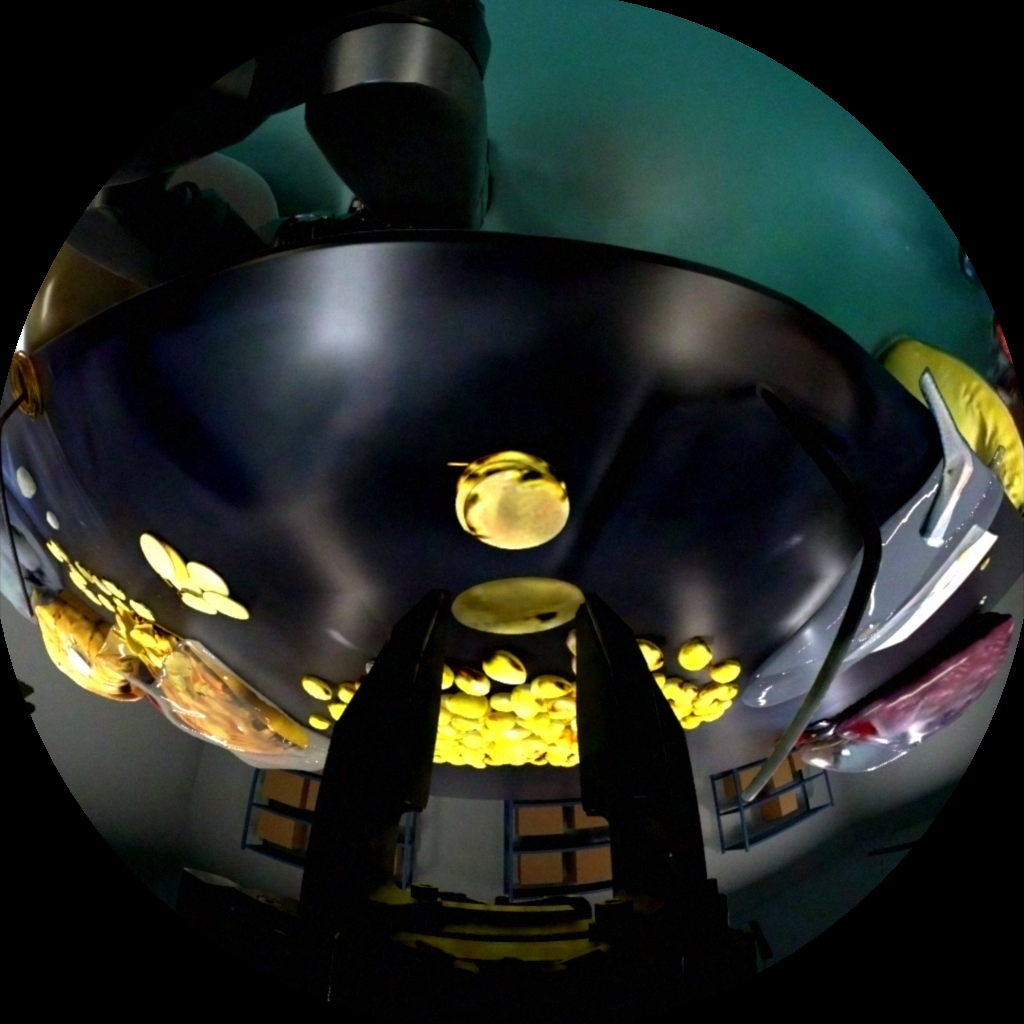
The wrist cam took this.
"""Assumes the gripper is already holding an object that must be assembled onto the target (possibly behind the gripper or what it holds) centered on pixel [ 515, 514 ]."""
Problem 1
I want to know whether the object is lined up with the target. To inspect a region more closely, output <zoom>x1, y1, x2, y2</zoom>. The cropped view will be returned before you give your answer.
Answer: <zoom>370, 420, 650, 700</zoom>
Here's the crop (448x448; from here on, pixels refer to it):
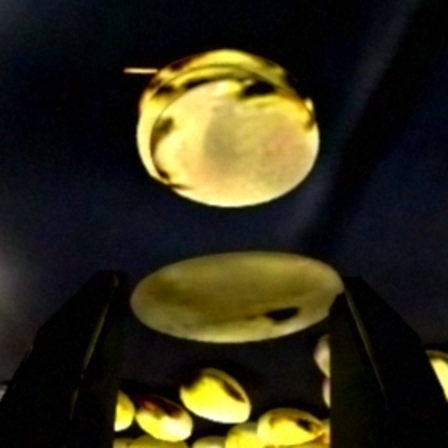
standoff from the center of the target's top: 33.4 mm
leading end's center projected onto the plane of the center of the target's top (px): (234, 150)
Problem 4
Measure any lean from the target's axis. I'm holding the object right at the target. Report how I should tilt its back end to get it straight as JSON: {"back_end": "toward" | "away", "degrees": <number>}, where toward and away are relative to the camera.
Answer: {"back_end": "toward", "degrees": 11.8}
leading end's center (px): (236, 292)
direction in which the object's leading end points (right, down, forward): [-0.06, -0.80, 0.60]
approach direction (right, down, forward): [0.00, -0.66, 0.75]
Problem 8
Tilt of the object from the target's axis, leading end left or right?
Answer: left
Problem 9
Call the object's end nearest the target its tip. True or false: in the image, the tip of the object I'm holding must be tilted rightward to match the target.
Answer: True
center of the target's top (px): (232, 151)
